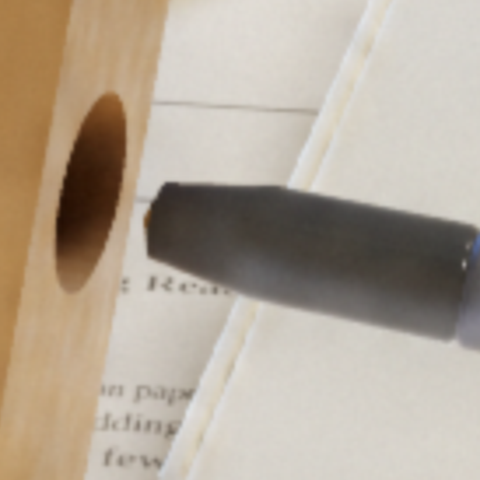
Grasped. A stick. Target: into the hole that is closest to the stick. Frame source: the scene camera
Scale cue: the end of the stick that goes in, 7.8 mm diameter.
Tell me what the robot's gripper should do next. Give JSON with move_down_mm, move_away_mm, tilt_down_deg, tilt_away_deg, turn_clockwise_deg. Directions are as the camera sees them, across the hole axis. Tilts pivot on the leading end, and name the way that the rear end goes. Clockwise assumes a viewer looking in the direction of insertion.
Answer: {"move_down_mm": -0.9, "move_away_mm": -1.3, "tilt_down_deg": -1, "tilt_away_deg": -1, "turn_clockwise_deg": 0}

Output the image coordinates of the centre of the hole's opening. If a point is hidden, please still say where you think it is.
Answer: (91, 193)

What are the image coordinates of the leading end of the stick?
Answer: (143, 217)

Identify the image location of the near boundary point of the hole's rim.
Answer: (61, 186)

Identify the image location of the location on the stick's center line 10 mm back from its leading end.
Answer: (295, 249)

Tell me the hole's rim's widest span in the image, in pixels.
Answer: 207

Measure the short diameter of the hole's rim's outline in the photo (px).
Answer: 59

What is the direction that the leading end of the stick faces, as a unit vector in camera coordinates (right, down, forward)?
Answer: [-0.98, -0.21, -0.05]

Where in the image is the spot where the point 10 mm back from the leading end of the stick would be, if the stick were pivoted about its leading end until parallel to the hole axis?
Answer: (295, 247)

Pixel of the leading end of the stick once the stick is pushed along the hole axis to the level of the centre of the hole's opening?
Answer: (94, 207)
